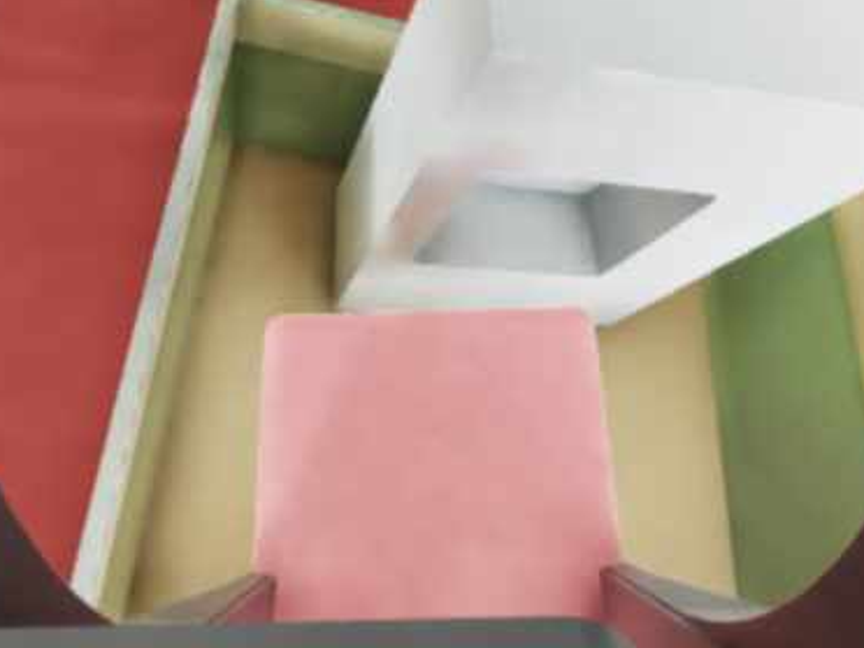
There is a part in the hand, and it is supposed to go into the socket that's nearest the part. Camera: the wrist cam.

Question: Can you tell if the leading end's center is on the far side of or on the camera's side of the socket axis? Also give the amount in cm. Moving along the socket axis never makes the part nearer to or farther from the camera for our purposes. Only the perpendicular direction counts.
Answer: Camera's side, 2.7 cm
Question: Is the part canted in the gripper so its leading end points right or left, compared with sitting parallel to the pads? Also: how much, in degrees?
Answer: 0°
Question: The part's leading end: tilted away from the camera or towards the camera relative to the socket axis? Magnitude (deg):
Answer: Towards, 3°
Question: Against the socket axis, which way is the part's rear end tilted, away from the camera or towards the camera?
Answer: Away
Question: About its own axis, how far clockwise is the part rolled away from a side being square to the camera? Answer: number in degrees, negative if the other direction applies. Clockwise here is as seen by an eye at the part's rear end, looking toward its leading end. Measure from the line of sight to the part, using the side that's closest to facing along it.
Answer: 1
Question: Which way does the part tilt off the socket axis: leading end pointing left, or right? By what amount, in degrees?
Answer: 0°
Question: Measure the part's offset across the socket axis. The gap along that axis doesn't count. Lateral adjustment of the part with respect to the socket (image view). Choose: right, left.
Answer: Right
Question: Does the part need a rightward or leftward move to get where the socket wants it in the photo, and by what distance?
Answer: Rightward, 32 mm
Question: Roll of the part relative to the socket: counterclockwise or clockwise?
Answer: Counterclockwise
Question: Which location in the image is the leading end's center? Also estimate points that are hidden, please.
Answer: [428, 339]
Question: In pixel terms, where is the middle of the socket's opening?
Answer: [551, 233]
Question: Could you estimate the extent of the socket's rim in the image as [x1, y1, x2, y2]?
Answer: [409, 168, 722, 277]
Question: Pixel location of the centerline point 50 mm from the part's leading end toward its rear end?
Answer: [436, 588]
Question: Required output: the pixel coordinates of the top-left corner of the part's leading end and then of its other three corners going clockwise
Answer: [266, 311], [590, 302], [542, 358], [312, 364]
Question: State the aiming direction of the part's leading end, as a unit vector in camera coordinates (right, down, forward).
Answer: [-0.03, -0.93, 0.37]
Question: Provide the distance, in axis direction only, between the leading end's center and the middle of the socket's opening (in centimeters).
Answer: 3.4 cm
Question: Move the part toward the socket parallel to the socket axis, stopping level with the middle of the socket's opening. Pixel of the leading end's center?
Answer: [423, 200]
